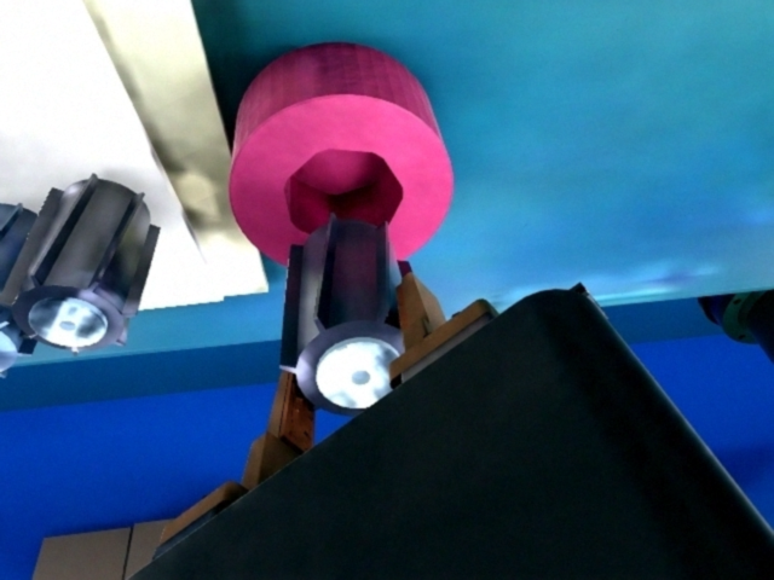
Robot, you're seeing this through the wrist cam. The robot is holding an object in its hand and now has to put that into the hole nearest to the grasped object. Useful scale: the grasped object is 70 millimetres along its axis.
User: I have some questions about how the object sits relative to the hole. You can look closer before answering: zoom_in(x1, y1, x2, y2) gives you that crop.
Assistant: zoom_in(100, 120, 560, 580)
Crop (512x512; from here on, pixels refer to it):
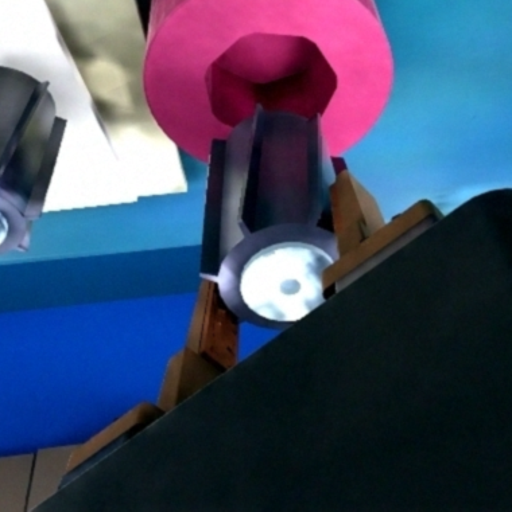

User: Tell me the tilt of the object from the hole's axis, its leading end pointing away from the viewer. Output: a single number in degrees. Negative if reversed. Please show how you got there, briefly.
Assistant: If it were straight, the object would be seen about 44° from end-on
It's seen about 31° from end-on
Its rear end leans 44 - 31 = 13° toward the viewer, so its leading end points away from the viewer
Answer: 13

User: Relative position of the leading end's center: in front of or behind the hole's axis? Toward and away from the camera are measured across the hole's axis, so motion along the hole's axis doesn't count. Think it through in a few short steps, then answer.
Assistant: Leading end at (275, 158), hole at (271, 88)
Gap along the axis ≈ 24.6 mm
Pushed straight in, it lands at (271, 115)
Its miss has a component of 26.9 px away from the viewer
Scale that way ≈ 2.03 px/mm
Offset = 26.9 / 2.03 = 13.3 mm
Answer: Behind
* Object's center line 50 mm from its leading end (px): (285, 242)
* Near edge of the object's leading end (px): (270, 110)
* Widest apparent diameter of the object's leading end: 108 px
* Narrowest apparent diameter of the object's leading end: 92 px
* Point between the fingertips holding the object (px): (285, 241)
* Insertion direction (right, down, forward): [-0.12, -0.72, 0.68]
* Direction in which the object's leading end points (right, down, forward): [-0.11, -0.55, 0.83]
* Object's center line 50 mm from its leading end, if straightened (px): (287, 267)
